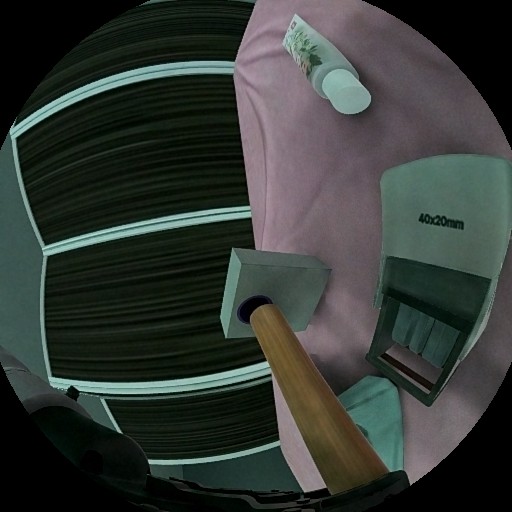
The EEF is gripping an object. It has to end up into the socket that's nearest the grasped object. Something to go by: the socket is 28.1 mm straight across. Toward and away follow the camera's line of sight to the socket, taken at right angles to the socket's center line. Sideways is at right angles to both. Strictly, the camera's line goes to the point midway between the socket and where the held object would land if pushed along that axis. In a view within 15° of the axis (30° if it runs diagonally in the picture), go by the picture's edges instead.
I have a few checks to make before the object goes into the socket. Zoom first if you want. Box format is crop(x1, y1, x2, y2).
crop(180, 220, 370, 410)
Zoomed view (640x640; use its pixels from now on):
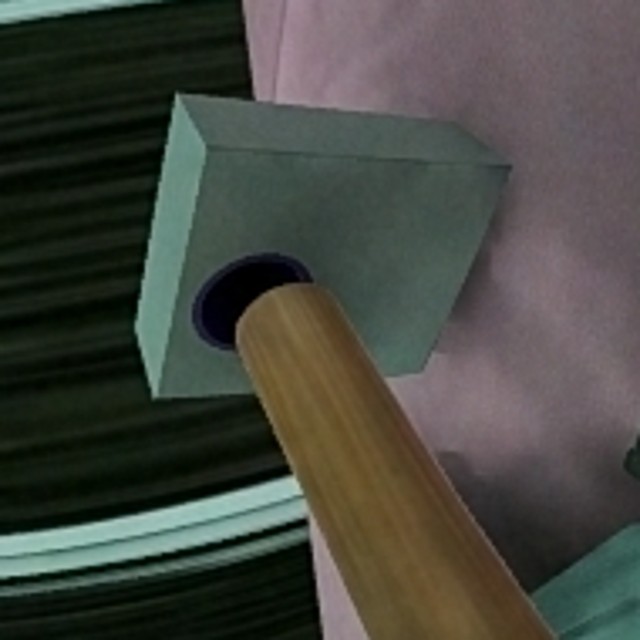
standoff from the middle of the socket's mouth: 8 mm
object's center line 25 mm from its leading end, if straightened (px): (325, 393)
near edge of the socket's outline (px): (235, 268)
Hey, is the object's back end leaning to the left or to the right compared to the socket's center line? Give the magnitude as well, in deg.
1 deg left
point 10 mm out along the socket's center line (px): (267, 331)
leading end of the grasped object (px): (286, 322)
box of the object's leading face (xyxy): [233, 279, 336, 360]
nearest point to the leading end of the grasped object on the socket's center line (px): (265, 327)
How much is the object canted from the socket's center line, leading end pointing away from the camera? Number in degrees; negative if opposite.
1
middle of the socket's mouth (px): (254, 305)
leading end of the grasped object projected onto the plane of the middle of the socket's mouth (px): (274, 300)
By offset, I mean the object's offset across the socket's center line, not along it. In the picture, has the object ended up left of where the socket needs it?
No
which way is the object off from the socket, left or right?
right
